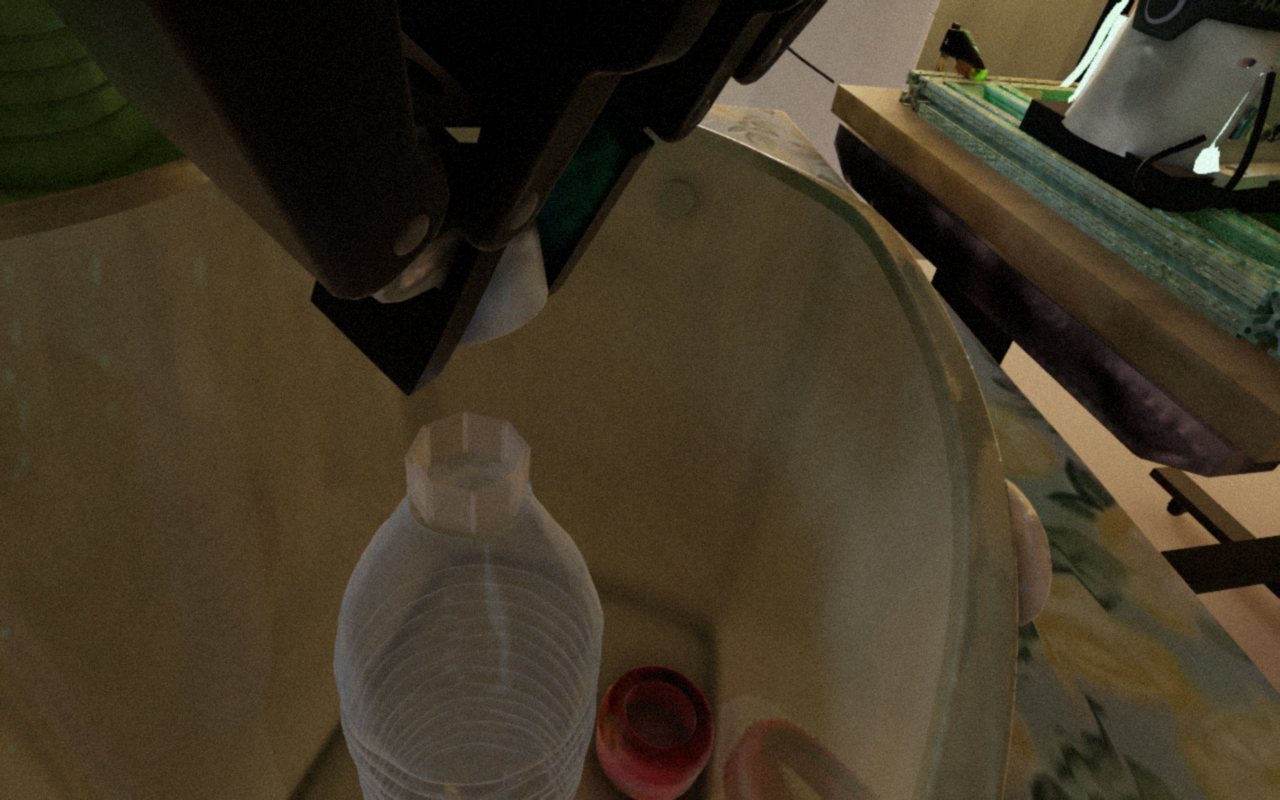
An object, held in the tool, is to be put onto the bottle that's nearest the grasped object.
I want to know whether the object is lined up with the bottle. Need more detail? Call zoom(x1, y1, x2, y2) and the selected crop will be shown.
zoom(250, 180, 610, 540)
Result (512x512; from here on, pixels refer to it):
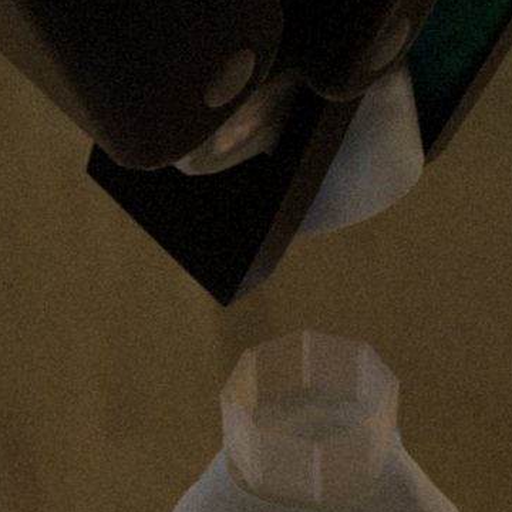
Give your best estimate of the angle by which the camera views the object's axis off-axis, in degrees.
64°
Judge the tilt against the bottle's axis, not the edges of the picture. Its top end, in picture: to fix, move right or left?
right
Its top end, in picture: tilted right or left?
left
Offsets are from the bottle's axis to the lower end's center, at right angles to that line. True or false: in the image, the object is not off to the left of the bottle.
False
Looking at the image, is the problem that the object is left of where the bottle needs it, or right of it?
It's left of it.
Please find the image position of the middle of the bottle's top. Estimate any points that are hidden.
x=311, y=386
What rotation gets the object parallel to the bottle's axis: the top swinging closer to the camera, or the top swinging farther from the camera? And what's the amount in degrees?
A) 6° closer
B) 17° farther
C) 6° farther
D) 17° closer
A
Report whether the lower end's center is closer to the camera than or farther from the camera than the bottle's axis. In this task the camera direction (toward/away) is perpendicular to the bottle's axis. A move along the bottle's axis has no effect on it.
Farther
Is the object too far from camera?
Yes
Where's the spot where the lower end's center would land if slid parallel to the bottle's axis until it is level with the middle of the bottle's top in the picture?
x=305, y=370
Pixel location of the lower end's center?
x=304, y=181
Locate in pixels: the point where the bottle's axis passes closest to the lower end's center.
x=311, y=196
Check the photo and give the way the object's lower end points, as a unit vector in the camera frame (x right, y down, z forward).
[0.06, 0.82, 0.57]
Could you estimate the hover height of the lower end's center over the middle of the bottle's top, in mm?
30.3 mm
